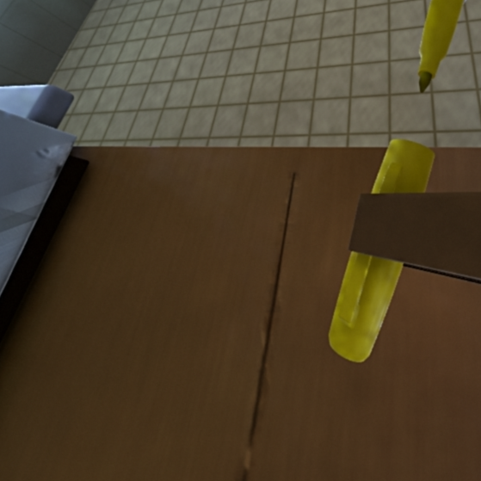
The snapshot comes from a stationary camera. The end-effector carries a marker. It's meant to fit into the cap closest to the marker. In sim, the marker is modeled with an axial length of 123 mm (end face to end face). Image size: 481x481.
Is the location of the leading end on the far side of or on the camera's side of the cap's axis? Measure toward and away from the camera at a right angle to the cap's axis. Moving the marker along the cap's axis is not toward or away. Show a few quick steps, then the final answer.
Leading end at [421, 91], cap at [411, 149]
Gap along the axis ≈ 17.7 mm
Pushed straight in, it lands at [404, 144]
Its miss has a component of 2.3 px towards the camera
Scale that way ≈ 1.12 px/mm
Offset = 2.3 / 1.12 = 2.1 mm
Answer: camera's side

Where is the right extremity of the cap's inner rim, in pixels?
[431, 155]

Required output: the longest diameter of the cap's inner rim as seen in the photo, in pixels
41

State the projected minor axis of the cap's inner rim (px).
13

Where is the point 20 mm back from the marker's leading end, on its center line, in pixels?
[436, 37]

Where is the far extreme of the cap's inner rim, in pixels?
[409, 154]
